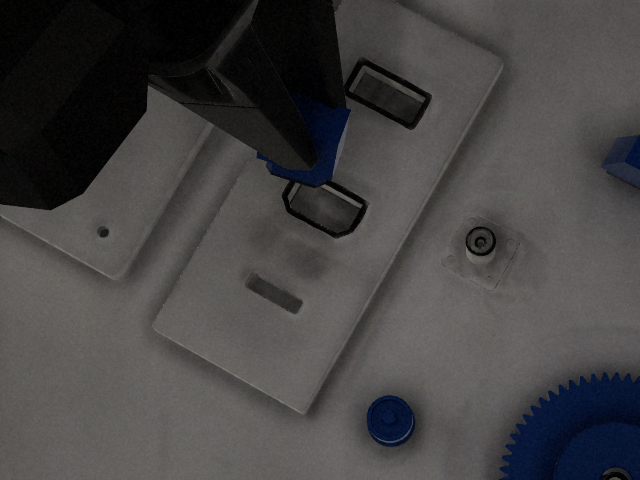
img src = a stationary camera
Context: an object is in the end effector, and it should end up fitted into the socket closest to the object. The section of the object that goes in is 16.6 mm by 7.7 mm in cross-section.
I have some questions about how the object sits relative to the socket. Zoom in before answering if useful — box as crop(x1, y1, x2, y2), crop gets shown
crop(210, 50, 420, 260)
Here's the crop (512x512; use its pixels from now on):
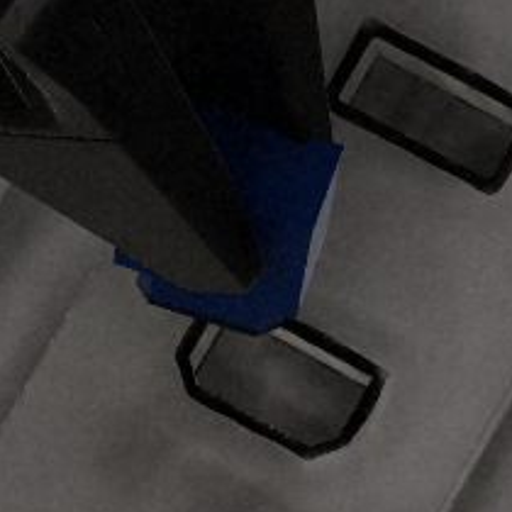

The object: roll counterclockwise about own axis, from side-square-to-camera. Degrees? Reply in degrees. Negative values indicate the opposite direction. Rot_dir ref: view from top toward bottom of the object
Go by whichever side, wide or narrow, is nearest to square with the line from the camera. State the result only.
-9

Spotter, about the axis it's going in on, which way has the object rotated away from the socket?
Counterclockwise

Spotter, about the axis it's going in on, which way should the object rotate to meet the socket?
Clockwise

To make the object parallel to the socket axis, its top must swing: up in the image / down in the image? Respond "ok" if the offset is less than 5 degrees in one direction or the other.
down

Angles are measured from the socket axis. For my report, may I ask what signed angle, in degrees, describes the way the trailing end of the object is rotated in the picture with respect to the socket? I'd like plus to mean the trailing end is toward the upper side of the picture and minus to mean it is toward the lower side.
+20°

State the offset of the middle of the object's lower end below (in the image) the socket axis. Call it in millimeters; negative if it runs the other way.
-3.9

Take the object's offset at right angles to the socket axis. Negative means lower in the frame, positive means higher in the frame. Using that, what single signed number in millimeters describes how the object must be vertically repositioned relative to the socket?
-3.9 mm

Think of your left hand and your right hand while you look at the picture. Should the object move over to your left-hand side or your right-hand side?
It should move over to the right-hand side.

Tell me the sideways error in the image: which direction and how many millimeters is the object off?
Left, 5.2 mm

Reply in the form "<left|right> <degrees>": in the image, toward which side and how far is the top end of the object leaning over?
right 10

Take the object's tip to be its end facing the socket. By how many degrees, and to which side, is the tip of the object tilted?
10° to the left
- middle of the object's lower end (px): [212, 293]
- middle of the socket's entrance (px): [275, 375]
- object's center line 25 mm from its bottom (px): [233, 167]
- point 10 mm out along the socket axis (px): [269, 357]
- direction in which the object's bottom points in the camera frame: [-0.10, 0.51, 0.86]
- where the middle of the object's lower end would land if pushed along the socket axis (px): [231, 343]
